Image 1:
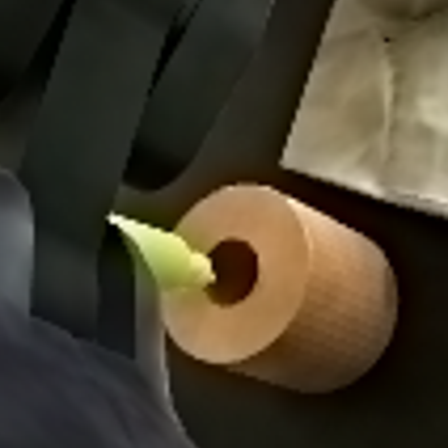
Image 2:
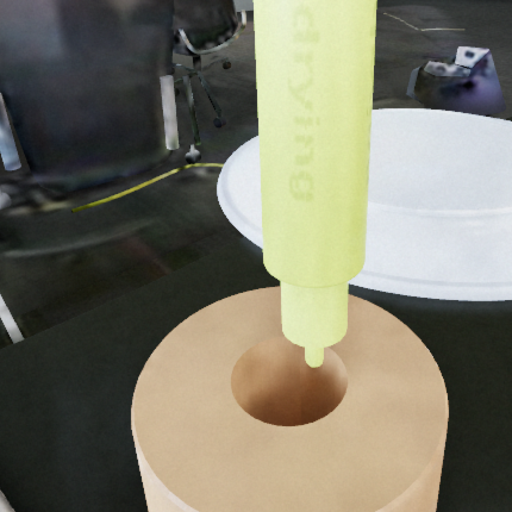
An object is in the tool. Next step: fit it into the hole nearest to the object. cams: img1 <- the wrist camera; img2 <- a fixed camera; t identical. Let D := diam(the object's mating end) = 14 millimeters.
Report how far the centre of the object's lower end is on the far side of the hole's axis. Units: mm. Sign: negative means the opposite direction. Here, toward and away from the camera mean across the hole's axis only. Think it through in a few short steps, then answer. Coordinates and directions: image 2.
Image 2: leading end at (314, 365), hole at (289, 376)
Image 1: leading end at (213, 279), hole at (228, 272)
Let g be the gap along the axis, d the offset away from image 2's camera, and s the offset to the right in image 2
s ≈ 3.9 mm
In image 2 it looks 1.5 mm out along the axis: 0.7 g + 0.71 d - 0.02 s = 1.5
In image 1 it looks 2.9 mm out along the axis: 0.63 g - 0.52 d + 0.58 s = 2.9
Solving: g = 1.6 mm, d = 0.7 mm
Answer: 0.7
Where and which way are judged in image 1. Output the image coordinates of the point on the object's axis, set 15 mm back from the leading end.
(175, 266)
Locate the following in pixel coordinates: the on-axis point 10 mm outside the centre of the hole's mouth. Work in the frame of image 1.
(204, 262)
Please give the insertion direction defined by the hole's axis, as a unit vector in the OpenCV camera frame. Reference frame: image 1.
[0.73, 0.27, 0.63]
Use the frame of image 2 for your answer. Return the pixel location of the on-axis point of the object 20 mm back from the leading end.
(314, 248)
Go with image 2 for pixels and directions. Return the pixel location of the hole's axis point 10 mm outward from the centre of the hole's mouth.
(287, 323)
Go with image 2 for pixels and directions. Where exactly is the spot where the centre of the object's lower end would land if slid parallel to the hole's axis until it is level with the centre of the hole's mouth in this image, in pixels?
(314, 373)
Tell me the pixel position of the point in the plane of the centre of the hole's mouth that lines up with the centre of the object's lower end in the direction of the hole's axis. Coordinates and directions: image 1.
(217, 280)
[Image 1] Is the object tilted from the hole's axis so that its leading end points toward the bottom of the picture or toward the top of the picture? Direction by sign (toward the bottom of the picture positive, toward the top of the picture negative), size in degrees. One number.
-2
